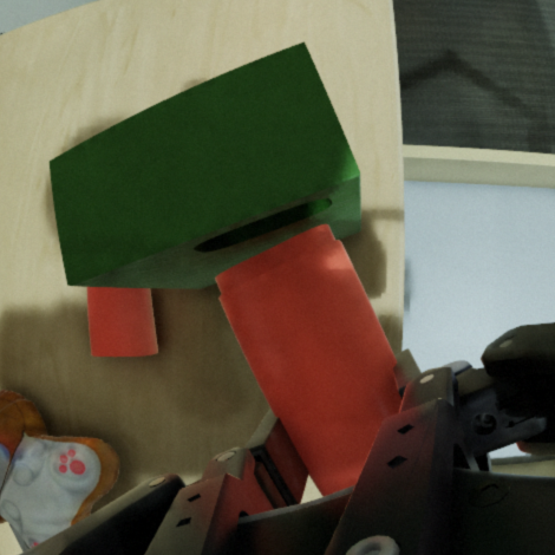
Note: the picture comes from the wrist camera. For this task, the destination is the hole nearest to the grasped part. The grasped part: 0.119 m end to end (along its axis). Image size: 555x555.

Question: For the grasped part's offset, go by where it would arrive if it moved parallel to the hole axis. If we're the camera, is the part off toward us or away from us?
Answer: away from us

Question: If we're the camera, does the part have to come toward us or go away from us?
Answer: toward us

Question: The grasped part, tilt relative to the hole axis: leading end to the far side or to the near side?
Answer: Far side

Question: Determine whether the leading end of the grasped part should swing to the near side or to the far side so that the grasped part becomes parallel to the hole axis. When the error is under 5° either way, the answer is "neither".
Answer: neither

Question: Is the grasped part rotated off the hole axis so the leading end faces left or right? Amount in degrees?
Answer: Left, 5.8°

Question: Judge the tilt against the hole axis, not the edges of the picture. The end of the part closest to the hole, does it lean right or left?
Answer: It leans left.

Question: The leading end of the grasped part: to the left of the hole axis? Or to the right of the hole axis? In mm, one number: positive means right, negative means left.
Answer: 0.2
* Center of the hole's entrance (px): (262, 227)
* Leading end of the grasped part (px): (272, 253)
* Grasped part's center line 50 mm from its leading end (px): (339, 394)
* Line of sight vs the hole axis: 77.6°
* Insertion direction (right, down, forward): [-0.33, -0.92, 0.22]
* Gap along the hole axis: 6.6 mm
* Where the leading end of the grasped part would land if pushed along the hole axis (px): (265, 233)
